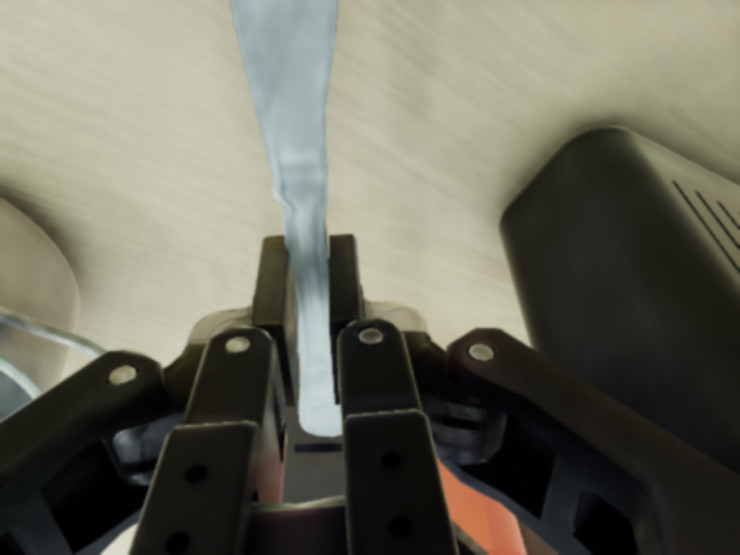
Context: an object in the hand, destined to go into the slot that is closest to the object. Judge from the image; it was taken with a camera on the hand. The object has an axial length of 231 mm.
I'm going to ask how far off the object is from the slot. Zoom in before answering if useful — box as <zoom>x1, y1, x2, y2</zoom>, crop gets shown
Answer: <zoom>190, 295, 450, 555</zoom>
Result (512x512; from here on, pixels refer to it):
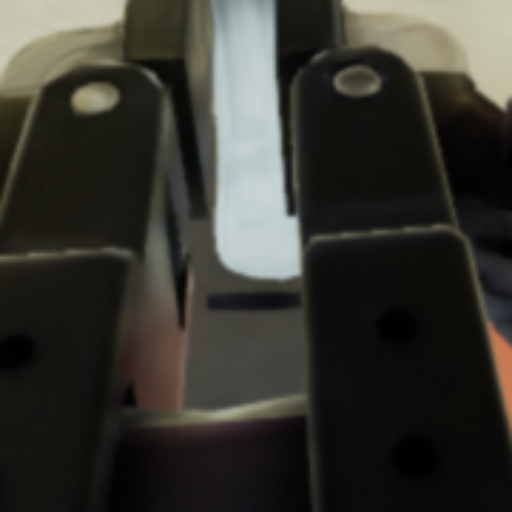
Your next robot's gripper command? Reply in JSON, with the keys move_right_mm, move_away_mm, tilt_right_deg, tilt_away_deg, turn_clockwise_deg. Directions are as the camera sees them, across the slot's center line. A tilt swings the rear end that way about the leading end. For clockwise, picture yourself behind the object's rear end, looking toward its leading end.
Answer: {"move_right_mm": -3.0, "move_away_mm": 7.2, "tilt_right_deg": 10, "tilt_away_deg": -1, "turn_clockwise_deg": 0}
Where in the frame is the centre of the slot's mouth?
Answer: x=258, y=301
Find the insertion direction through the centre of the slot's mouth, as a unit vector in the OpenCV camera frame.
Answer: [-0.16, 0.64, 0.75]
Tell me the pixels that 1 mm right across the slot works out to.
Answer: 4.9
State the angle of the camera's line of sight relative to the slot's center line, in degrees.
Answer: 24°
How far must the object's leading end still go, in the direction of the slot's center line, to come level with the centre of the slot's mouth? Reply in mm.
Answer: 30.1 mm
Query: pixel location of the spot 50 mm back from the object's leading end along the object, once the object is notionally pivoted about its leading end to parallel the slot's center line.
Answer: x=319, y=123
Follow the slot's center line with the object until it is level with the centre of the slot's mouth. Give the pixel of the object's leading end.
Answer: x=264, y=338
